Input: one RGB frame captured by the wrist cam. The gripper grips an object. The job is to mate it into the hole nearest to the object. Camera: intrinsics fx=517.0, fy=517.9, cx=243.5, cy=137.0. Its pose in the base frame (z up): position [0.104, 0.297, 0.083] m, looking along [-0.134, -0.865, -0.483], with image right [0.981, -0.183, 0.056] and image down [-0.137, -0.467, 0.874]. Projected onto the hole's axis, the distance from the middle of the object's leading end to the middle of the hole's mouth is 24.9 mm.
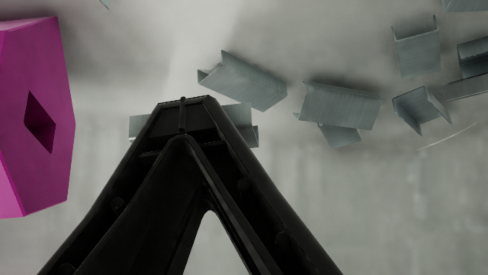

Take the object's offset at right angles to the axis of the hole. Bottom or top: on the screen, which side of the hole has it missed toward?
bottom
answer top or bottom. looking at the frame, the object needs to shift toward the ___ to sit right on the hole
top
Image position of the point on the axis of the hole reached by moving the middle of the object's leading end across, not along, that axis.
(138, 115)
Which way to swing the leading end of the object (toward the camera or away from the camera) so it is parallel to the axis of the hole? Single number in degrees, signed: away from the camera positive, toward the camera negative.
-4.6
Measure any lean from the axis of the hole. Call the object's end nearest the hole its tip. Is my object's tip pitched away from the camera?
Yes.
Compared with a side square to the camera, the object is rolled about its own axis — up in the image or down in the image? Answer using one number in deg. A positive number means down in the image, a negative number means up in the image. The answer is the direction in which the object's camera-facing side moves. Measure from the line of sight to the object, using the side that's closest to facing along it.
-25.8
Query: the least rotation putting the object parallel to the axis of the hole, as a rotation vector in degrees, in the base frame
[0, 1, -5]
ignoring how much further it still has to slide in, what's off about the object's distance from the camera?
it's too close
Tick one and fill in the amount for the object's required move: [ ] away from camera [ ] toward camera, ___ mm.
Away from camera, 2.4 mm
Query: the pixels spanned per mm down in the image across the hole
4.0
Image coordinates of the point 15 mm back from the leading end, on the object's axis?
(198, 132)
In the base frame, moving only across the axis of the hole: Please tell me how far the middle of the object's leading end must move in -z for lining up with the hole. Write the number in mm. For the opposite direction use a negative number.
+6.3
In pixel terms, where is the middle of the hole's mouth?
(40, 124)
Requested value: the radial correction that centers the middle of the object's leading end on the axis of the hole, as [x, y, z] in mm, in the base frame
[0.1, 1.0, -6.3]
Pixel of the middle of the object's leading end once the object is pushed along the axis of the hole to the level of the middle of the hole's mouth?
(39, 147)
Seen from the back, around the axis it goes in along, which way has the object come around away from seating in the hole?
Counterclockwise
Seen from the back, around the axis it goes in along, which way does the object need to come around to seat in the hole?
Clockwise
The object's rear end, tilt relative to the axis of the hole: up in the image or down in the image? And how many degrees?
Up, 1.3 degrees
